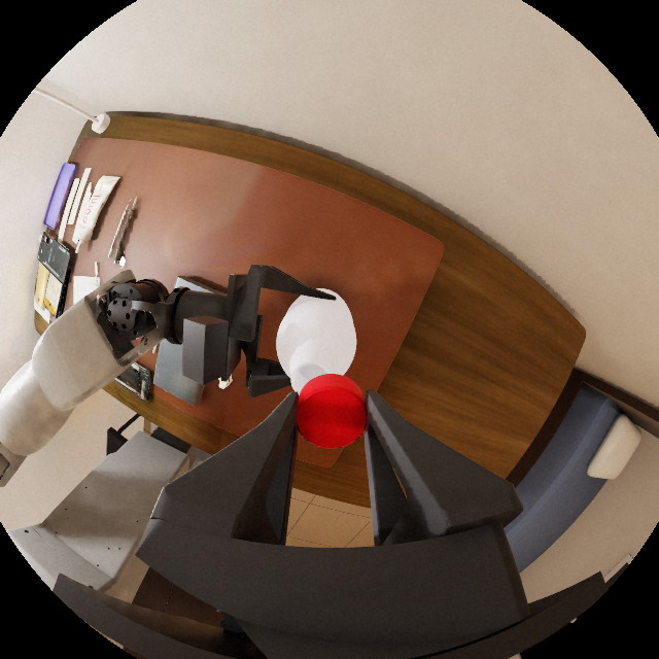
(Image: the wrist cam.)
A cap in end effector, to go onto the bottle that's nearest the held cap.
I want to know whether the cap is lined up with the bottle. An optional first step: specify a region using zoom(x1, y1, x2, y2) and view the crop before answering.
zoom(260, 340, 380, 460)
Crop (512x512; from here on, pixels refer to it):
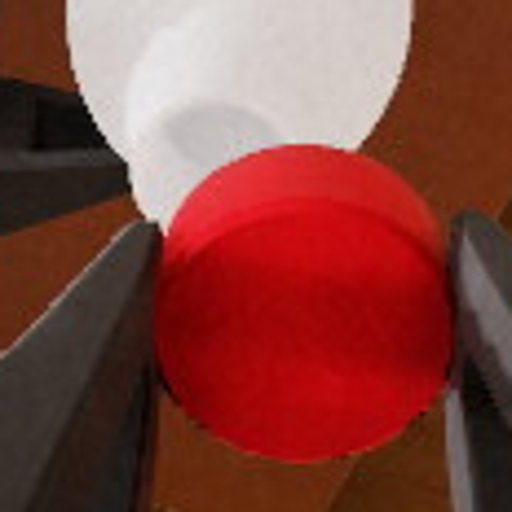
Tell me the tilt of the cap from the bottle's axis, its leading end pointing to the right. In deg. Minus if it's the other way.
0
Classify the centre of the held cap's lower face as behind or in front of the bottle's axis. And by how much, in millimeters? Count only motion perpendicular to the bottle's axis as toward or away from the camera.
In front, 4 mm
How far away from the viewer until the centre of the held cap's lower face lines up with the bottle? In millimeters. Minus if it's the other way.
4
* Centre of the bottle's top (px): (216, 175)
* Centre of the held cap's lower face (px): (302, 273)
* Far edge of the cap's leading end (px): (293, 391)
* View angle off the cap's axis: 27 deg
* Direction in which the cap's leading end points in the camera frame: [-0.01, -0.18, 0.98]
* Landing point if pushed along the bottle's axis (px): (298, 150)
